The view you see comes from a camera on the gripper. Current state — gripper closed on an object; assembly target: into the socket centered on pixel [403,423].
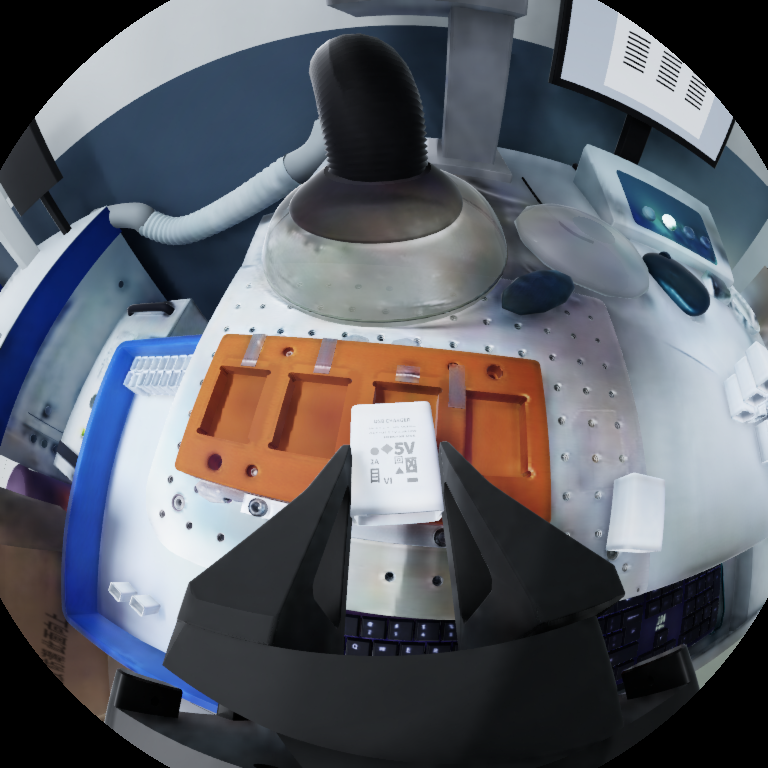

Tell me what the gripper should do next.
Swing the object's rear end 8 degrees toward the viewer, pivoting on its bottom. Turn it 10 degrees clockwise, as seen from its rear end. Move the object 3 mm to the right and 29 mm away from the viewer. Then push it straight in.
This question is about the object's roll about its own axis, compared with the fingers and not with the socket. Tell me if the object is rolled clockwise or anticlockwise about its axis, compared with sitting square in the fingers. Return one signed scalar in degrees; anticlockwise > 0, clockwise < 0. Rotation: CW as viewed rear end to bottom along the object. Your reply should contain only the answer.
2
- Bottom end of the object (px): x=393, y=473
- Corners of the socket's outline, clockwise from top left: x=373, y=380, x=442, y=387, x=436, y=472, x=359, y=463
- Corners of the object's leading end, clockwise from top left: x=356, y=429, x=425, y=425, x=436, y=521, x=357, y=526
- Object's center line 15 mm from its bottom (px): x=394, y=461
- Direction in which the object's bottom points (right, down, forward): [0.02, 0.59, 0.81]
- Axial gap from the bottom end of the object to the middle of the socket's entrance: 15 mm
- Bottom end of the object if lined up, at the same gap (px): x=404, y=412
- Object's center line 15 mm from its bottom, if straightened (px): x=394, y=465
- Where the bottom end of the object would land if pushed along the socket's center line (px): x=393, y=479
